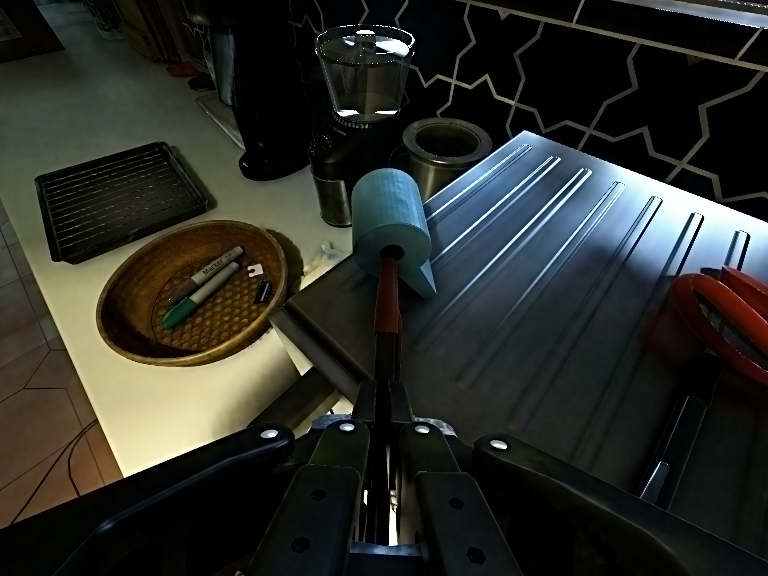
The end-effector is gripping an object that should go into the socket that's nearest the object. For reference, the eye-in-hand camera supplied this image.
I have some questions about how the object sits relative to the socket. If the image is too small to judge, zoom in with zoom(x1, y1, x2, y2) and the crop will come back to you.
zoom(330, 200, 470, 340)
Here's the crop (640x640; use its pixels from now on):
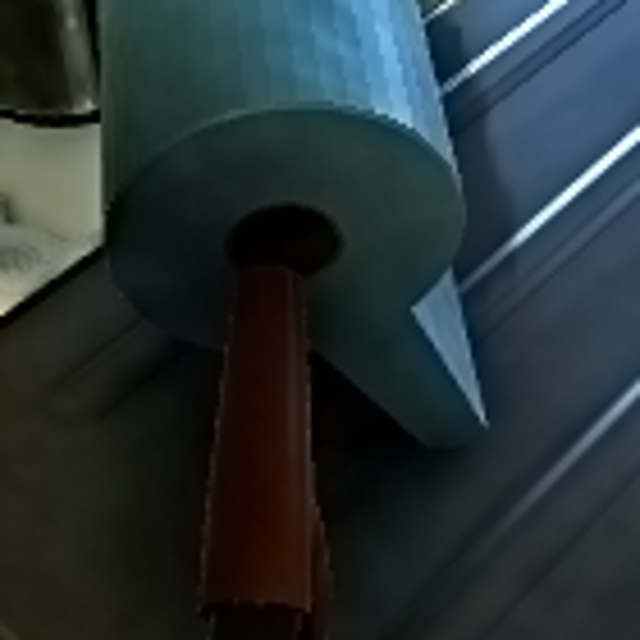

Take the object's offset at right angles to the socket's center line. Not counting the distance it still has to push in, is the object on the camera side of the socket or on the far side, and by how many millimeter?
On the far side, 2.2 mm.

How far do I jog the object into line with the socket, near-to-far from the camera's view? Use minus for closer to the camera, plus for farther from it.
-2.2 mm

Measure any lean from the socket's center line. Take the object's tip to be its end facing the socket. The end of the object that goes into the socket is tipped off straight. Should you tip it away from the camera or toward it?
away

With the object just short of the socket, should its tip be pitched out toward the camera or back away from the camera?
Back away from the camera

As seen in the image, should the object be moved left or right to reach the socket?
Right

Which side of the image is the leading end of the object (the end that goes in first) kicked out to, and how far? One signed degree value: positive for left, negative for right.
-8°

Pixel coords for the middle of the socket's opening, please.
[285, 244]

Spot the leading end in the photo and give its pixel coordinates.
[269, 276]

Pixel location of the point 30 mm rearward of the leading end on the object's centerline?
[257, 545]

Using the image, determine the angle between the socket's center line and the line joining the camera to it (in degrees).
47°

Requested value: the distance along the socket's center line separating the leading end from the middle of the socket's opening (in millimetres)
2.3 mm

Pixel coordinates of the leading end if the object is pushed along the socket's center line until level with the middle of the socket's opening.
[268, 260]

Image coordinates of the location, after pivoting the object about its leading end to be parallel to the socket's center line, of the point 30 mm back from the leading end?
[297, 514]
